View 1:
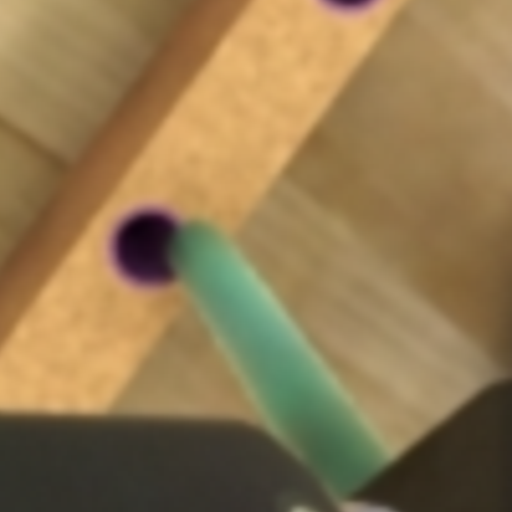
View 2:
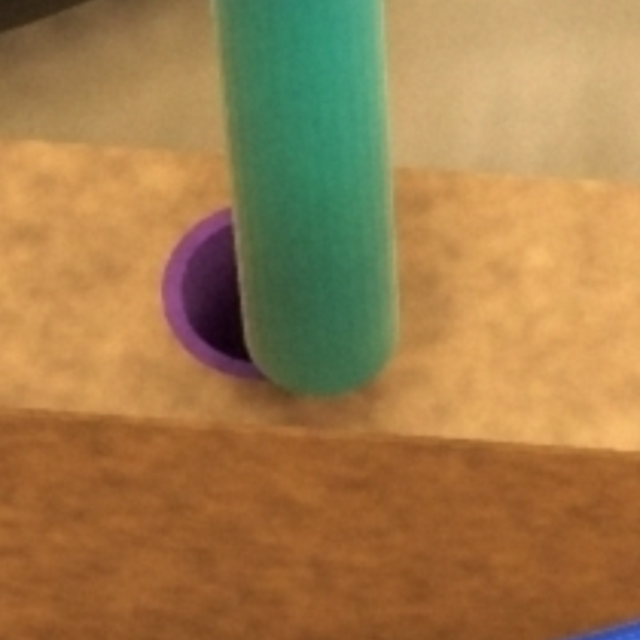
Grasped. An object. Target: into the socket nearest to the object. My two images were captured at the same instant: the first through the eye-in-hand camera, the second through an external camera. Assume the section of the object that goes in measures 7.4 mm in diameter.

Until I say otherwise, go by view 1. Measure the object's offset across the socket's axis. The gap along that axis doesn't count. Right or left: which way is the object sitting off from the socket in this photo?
right
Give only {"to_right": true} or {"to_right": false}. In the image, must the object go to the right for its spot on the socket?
{"to_right": false}
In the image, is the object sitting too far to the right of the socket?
Yes
